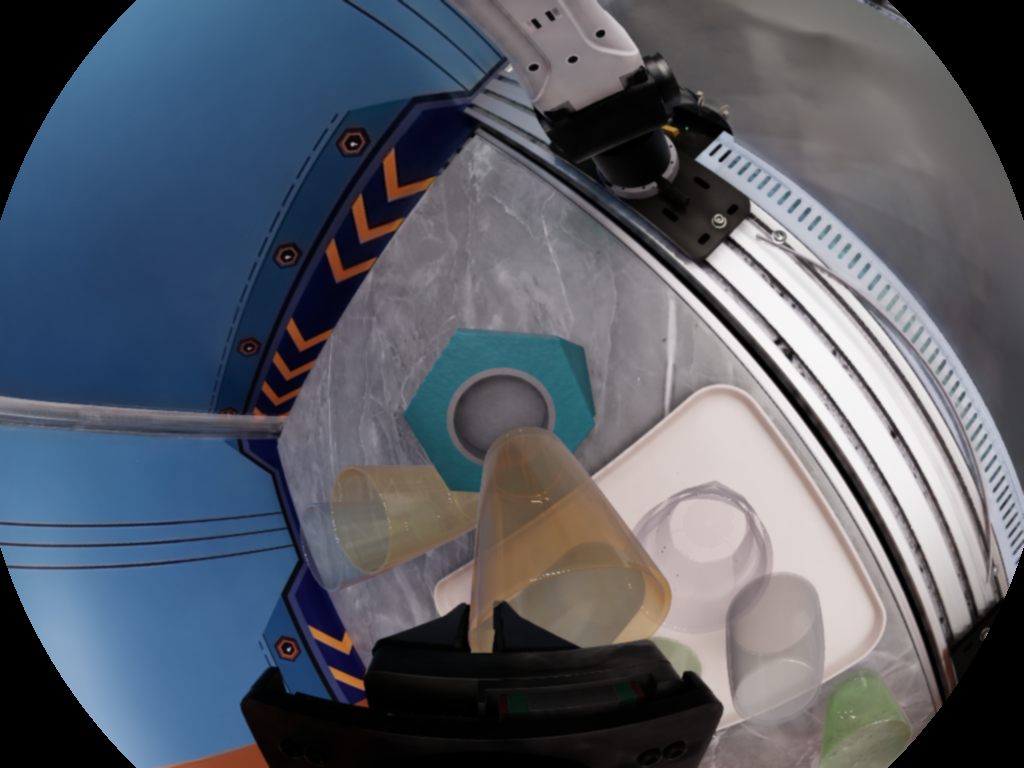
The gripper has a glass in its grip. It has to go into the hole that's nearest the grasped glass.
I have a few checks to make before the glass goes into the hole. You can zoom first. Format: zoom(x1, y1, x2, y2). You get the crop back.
zoom(350, 270, 730, 650)
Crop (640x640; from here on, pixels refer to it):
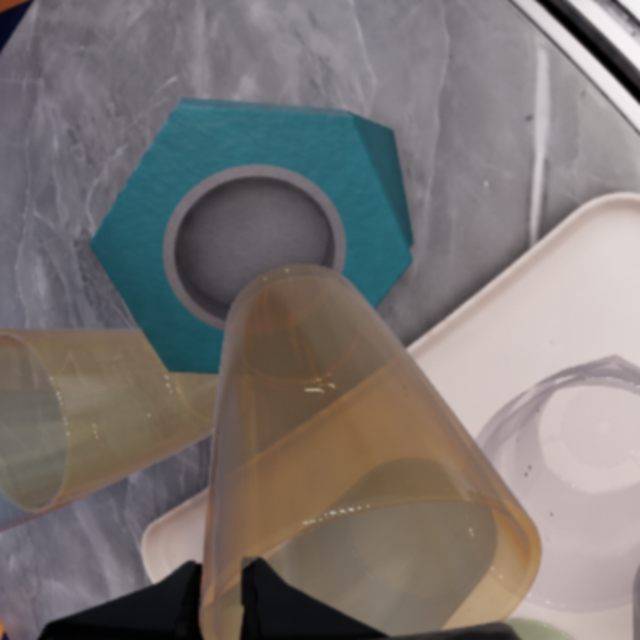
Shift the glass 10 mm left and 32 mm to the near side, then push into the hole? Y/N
Yes. It's already straight, so go ahead.
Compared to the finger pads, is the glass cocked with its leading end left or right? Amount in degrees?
Left, 3°
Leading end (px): (296, 327)
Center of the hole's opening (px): (255, 254)
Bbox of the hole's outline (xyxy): [174, 176, 334, 325]
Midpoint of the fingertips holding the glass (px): (219, 584)
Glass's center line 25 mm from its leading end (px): (306, 359)
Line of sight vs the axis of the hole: 23°
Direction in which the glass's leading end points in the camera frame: [-0.11, -0.30, 0.95]
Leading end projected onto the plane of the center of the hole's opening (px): (293, 315)
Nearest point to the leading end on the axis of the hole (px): (257, 264)
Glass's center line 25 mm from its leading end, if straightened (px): (305, 358)
